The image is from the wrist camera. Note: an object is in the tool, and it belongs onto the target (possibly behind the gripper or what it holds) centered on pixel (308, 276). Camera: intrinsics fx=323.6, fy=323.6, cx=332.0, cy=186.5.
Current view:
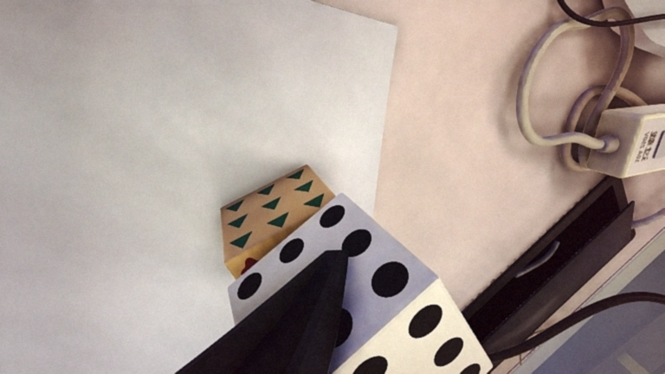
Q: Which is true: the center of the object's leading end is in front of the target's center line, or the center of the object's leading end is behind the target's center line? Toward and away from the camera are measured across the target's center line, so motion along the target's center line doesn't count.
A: In front
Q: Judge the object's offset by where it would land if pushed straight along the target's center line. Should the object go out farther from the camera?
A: Yes
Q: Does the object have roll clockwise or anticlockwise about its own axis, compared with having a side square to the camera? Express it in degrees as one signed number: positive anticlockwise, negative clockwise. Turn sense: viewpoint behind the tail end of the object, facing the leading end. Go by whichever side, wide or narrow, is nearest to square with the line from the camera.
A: 9
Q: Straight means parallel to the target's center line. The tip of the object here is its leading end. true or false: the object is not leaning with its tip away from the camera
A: true
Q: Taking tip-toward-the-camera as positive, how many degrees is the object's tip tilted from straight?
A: 2 degrees
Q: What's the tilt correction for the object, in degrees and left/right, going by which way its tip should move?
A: 4° right
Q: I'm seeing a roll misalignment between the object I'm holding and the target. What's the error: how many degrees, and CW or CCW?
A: 12° CCW
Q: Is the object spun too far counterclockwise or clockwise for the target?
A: Counterclockwise
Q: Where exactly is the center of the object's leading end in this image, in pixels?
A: (322, 277)
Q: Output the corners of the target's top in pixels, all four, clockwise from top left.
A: (222, 263), (341, 200), (377, 286), (280, 343)
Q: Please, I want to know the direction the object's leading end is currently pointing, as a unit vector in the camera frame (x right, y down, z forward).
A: [-0.40, -0.36, 0.84]
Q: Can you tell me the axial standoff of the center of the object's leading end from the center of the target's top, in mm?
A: 13.6 mm
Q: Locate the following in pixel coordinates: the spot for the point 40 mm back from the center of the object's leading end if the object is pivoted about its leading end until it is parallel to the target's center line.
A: (360, 350)
